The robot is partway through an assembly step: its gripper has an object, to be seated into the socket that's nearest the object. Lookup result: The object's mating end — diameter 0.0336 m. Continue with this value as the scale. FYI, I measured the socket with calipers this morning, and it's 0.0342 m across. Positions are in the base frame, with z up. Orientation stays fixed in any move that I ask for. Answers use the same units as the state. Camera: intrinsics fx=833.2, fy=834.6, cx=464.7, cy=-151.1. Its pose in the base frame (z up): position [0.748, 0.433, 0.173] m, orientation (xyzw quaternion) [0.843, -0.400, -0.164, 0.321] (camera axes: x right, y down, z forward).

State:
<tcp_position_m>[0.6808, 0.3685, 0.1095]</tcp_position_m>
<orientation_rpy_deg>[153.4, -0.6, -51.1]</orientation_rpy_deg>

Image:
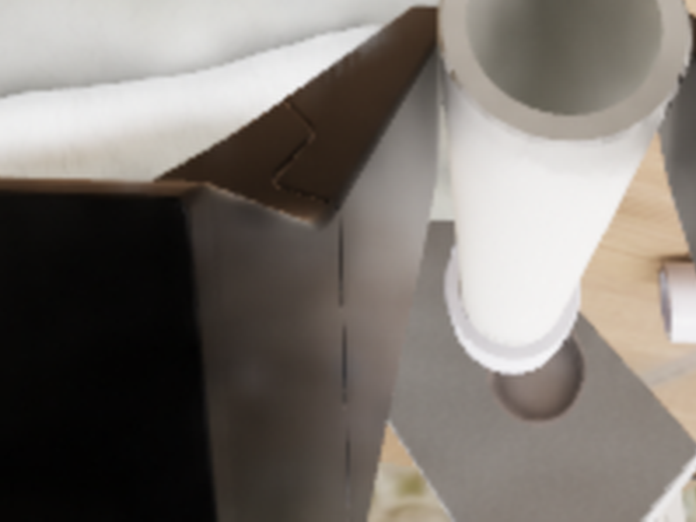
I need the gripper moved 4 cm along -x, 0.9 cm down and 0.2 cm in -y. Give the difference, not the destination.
[-0.0400, -0.0020, -0.0090]
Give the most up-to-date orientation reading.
[153.4, -0.6, -51.1]
